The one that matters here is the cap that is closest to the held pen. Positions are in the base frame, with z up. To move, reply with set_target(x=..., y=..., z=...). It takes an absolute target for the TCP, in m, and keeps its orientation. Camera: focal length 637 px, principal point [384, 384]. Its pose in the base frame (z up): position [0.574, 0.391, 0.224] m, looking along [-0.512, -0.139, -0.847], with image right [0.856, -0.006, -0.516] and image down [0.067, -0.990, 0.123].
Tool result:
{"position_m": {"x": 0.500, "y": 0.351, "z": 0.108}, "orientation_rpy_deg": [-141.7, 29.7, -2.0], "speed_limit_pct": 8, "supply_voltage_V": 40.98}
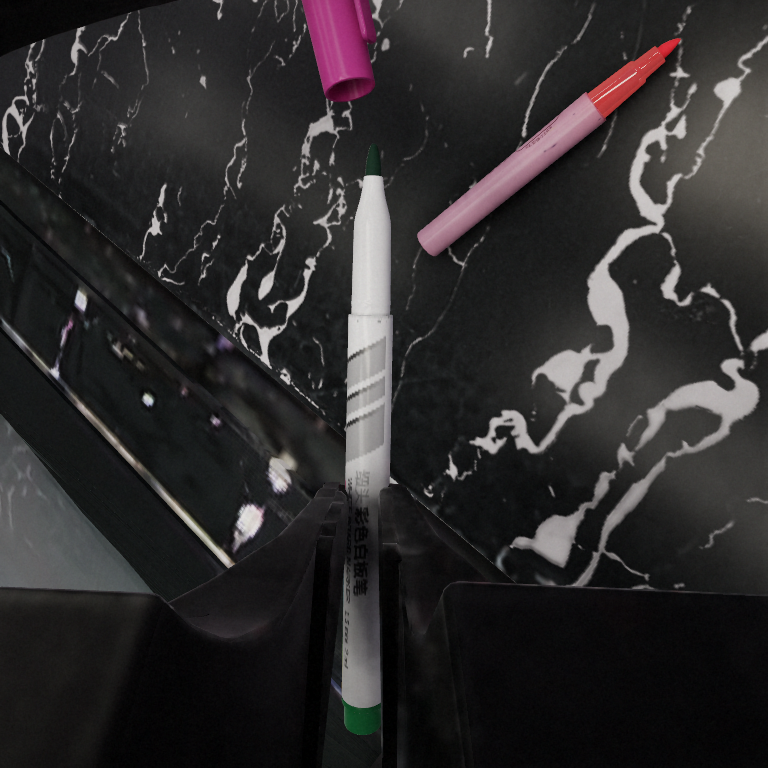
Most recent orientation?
[-141.7, 29.7, -2.0]

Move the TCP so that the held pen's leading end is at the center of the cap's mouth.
set_target(x=0.497, y=0.361, z=0.112)
